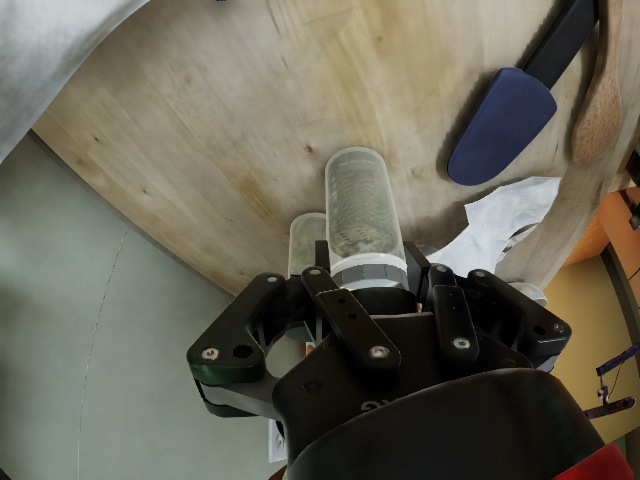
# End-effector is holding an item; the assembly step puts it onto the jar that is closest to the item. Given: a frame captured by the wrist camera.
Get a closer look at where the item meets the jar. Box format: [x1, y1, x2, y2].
[310, 210, 460, 360]
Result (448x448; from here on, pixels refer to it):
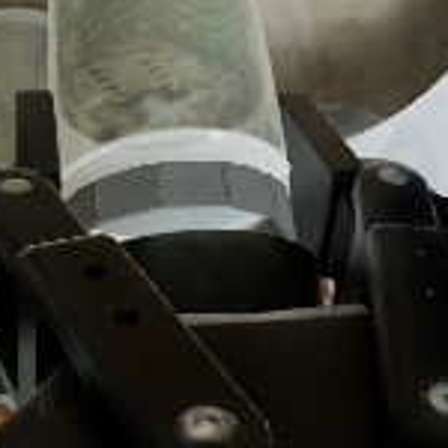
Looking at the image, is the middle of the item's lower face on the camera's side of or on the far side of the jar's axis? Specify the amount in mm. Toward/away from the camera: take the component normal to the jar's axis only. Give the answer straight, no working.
Camera's side, 3.7 mm
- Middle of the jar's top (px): (177, 256)
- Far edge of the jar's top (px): (181, 297)
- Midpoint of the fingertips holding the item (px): (158, 131)
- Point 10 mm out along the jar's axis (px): (182, 306)
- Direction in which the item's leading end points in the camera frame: [-0.01, -0.81, 0.58]
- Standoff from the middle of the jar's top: 8.2 mm
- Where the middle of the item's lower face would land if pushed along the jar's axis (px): (175, 249)
